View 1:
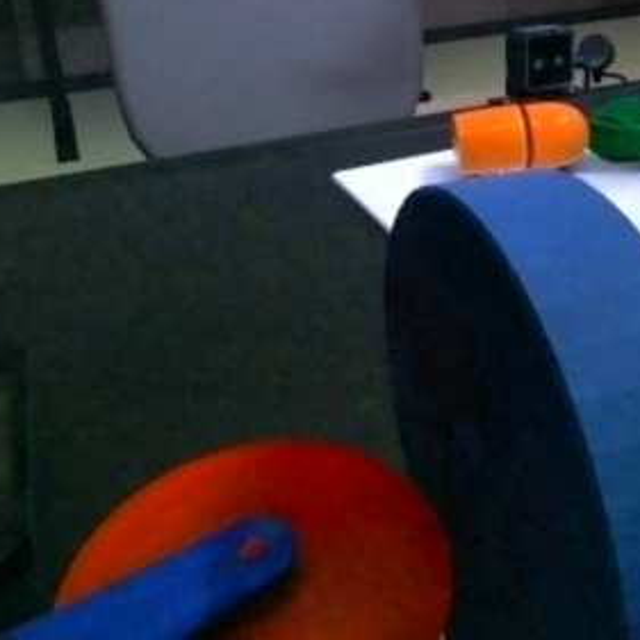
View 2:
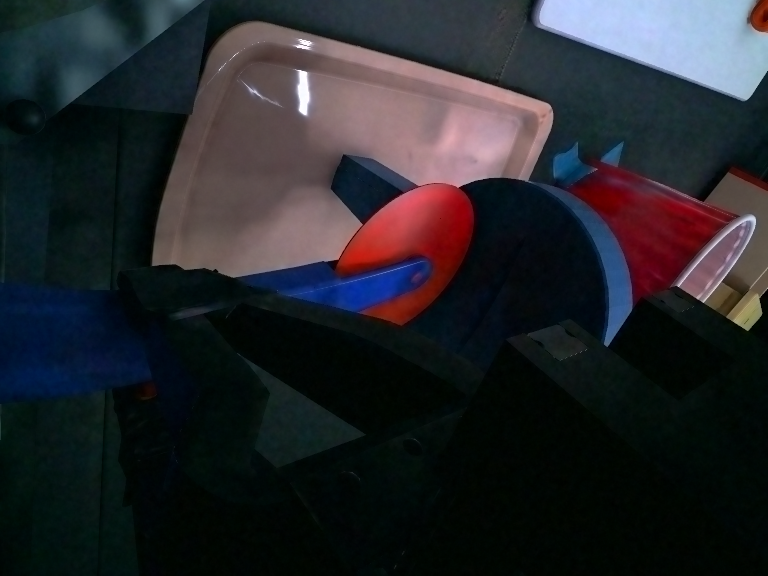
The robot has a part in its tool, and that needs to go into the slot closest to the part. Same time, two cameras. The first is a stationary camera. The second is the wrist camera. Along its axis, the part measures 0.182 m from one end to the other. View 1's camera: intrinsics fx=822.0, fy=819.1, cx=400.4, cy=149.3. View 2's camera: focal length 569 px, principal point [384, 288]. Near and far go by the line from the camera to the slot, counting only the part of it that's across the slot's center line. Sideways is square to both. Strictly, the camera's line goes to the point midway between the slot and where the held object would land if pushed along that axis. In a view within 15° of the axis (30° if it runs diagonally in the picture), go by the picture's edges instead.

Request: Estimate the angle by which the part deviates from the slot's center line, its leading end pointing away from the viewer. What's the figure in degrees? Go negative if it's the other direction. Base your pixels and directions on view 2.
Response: -5
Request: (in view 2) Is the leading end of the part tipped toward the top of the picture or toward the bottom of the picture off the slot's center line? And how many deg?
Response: 5° up
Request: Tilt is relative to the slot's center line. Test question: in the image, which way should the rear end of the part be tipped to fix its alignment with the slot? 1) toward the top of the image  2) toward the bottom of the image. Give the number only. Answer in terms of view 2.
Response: 1
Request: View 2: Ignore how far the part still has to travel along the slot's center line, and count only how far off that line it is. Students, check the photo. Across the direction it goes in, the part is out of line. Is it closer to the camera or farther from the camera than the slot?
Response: Farther
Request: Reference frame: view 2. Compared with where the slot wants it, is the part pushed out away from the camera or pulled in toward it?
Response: Pushed out
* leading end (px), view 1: [429, 506]
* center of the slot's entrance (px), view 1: [467, 465]
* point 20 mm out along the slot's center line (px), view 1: [340, 499]
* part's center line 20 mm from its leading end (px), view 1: [317, 553]
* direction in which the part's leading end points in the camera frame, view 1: [0.90, -0.20, 0.39]
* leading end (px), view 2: [464, 255]
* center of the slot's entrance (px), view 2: [487, 300]
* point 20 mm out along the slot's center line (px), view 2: [453, 304]
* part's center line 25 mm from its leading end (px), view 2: [415, 263]
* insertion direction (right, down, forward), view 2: [0.69, -0.05, 0.72]
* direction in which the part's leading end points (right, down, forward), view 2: [0.75, -0.14, 0.65]
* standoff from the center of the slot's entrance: 3 mm
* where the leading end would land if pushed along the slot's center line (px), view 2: [469, 255]
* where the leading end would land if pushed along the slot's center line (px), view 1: [447, 501]
